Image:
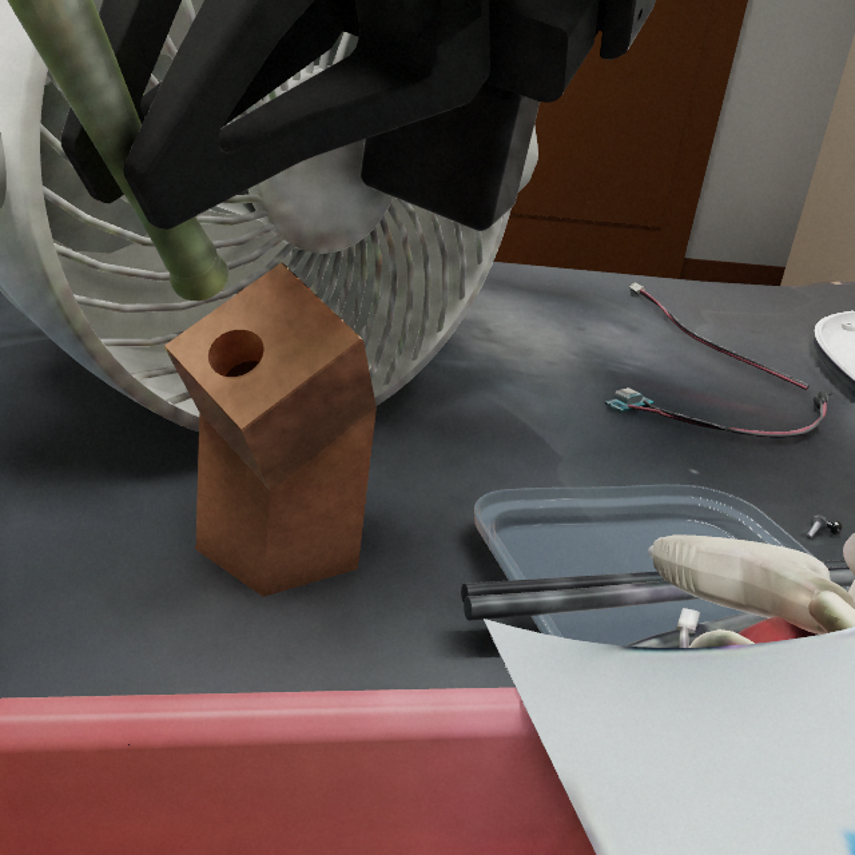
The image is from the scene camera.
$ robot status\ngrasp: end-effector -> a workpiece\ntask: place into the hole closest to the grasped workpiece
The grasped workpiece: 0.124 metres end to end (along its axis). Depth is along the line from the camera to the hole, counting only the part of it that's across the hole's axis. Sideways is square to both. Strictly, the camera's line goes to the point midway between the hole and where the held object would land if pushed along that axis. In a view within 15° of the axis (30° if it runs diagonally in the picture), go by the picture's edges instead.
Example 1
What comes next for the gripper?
Tilt the workpiece's rear end 3 deg to the right and 3 deg away from the viewer, pivoting on its leading end. Move the workpiece 3.2 mm toward the viewer. Then guide it straight in.
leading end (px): (203, 281)
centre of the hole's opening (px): (236, 353)
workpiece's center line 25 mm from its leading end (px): (160, 200)
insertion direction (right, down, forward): [0.05, 0.46, 0.89]
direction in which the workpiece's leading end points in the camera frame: [0.07, 0.40, 0.91]
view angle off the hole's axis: 35 deg
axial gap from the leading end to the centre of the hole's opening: 21.7 mm
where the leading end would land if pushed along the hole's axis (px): (229, 342)
